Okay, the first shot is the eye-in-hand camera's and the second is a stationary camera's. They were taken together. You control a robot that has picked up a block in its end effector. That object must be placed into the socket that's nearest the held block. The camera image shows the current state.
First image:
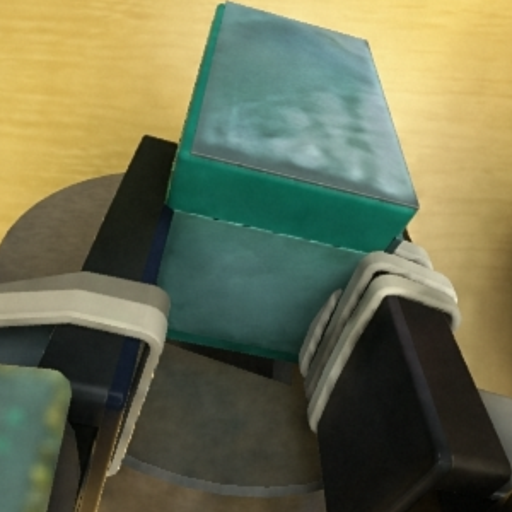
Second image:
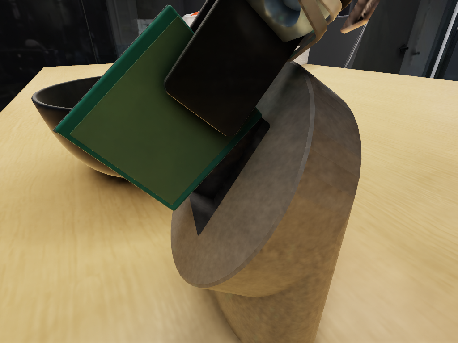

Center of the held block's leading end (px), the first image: (232, 250)
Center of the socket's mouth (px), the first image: (223, 271)
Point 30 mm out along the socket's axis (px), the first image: (270, 132)
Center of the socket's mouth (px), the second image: (220, 164)
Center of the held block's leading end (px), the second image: (207, 152)
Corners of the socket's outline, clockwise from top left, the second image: (240, 101), (271, 124), (198, 237), (187, 189)
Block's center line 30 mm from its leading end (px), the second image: (135, 86)
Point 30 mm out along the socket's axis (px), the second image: (138, 126)
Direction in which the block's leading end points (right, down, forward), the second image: [0.65, 0.59, 0.48]
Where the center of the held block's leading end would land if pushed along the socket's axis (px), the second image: (223, 159)
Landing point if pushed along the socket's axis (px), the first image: (223, 277)

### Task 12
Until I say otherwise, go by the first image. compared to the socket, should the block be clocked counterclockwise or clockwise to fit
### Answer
clockwise

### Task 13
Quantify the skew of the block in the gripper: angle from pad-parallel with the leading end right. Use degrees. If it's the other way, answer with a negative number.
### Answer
1

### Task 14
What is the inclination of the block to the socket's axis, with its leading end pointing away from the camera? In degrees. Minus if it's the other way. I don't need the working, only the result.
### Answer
16

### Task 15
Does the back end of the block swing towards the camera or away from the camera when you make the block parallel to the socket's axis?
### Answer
Away

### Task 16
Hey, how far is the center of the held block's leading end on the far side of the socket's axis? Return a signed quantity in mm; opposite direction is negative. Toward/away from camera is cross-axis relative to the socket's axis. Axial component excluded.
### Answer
-1.8

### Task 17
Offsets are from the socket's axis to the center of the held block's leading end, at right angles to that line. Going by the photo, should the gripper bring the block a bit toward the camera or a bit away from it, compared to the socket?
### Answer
A bit away from the camera, 1.8 mm.

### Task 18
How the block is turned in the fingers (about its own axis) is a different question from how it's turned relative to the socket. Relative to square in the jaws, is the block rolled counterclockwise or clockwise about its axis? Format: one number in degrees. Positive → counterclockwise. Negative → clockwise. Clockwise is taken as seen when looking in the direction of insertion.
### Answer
1

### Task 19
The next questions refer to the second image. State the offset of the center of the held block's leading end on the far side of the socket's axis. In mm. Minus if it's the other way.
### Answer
-0.2
